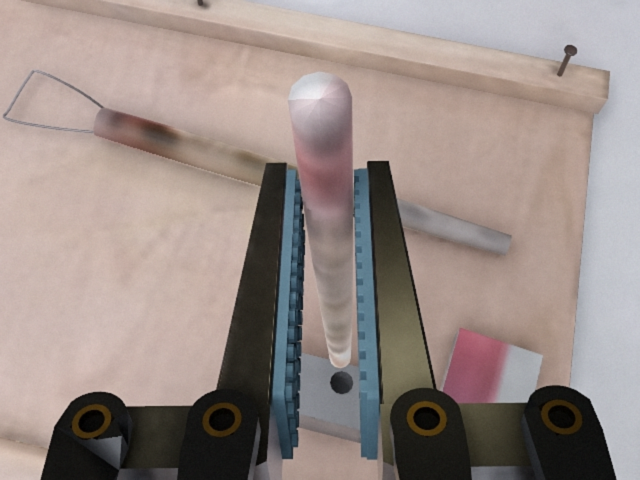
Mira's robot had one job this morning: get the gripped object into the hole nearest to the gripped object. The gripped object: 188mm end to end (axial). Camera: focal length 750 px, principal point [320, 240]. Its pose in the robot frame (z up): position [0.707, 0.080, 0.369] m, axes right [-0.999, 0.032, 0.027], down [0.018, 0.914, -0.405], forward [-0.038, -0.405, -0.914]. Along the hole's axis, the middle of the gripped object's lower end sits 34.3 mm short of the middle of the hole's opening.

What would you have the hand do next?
Swing the gripped object's rear end 4° right, pivoting on its leading end. Shift the gripped object 2.4 mm right and 2.1 mm down in the image. Then guide it straight in.
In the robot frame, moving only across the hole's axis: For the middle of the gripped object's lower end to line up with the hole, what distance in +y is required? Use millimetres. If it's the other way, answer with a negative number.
2.2
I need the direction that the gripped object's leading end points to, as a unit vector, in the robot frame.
[-0.07, -0.02, -1.00]
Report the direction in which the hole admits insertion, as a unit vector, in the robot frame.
[0.00, 0.00, -1.00]
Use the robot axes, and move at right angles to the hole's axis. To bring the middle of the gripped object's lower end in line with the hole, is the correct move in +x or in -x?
-x
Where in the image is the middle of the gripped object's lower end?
[340, 357]
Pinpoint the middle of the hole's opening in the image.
[341, 382]
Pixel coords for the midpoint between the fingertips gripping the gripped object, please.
[328, 211]
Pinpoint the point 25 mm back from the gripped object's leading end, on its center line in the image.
[338, 341]
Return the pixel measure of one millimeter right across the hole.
2.2
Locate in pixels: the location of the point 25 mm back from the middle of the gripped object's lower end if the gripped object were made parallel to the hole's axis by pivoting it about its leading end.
[343, 340]
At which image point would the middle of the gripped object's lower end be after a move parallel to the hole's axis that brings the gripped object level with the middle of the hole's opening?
[336, 377]
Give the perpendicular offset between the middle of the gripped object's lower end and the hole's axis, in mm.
3.2
